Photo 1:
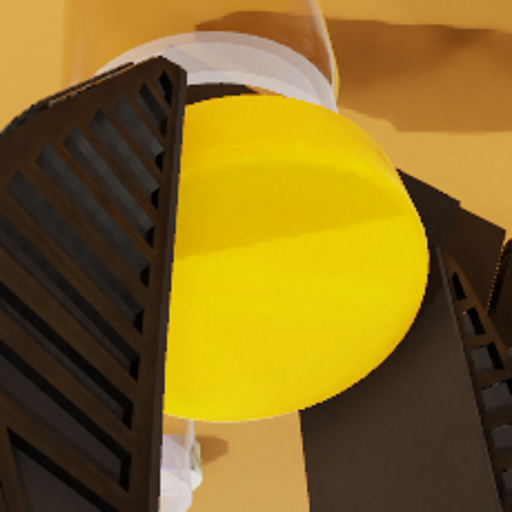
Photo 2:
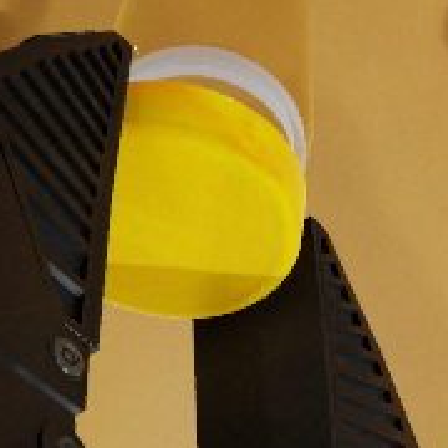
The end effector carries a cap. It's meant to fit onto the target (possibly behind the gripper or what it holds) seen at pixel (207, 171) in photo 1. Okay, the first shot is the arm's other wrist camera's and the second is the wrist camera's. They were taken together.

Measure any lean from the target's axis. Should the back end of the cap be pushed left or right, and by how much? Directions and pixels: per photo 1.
Left, 4°

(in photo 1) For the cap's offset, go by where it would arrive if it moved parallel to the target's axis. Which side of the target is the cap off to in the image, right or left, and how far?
Right, 2.8 mm

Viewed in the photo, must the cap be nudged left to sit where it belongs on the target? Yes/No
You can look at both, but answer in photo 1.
Yes

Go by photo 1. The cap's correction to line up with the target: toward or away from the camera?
Toward

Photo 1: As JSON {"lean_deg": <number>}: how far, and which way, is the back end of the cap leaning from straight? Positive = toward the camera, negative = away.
{"lean_deg": 13}

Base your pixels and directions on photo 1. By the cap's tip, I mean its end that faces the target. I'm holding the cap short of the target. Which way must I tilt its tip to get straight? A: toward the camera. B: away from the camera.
A

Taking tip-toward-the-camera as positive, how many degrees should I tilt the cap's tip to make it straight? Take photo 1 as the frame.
13 degrees
